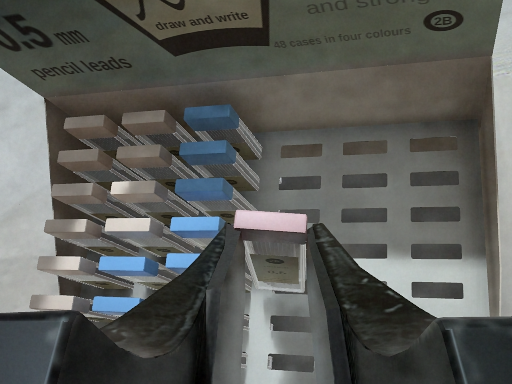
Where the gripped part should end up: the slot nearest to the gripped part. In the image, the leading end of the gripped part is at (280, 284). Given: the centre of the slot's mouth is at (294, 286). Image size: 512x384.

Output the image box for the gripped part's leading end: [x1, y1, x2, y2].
[255, 275, 305, 293]
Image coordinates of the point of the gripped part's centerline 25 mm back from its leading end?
(277, 267)
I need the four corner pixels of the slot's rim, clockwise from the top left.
(272, 278), (317, 279), (316, 295), (271, 293)
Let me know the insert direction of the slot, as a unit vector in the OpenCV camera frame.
[0.30, 0.31, 0.90]
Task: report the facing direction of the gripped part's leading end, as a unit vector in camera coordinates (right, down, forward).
[0.07, 0.37, 0.93]
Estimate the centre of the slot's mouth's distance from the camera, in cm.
22.0 cm
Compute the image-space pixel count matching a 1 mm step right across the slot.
2.5
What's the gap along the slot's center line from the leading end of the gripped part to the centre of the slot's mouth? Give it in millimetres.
9.4 mm
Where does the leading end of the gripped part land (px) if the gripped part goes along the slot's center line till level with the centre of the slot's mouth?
(286, 288)
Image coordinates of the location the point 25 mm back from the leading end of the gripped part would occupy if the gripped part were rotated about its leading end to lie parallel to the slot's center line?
(260, 271)
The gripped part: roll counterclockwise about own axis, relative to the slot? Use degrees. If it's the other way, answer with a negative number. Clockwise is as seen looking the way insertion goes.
-1
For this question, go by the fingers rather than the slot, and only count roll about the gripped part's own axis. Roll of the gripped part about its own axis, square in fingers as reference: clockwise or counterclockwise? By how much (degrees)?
6° clockwise
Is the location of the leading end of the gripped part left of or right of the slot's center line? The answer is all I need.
Left
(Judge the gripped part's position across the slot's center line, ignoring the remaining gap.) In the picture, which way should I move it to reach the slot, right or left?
right
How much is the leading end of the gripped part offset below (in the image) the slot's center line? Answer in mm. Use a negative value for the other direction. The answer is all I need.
+0.5
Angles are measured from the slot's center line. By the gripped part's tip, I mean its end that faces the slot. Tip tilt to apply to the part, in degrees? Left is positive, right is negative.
-13°
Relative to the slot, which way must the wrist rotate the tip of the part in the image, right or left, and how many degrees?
Right, 13 degrees
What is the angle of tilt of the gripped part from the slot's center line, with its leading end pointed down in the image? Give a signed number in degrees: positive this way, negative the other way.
+2
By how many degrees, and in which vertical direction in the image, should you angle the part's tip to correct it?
2° up
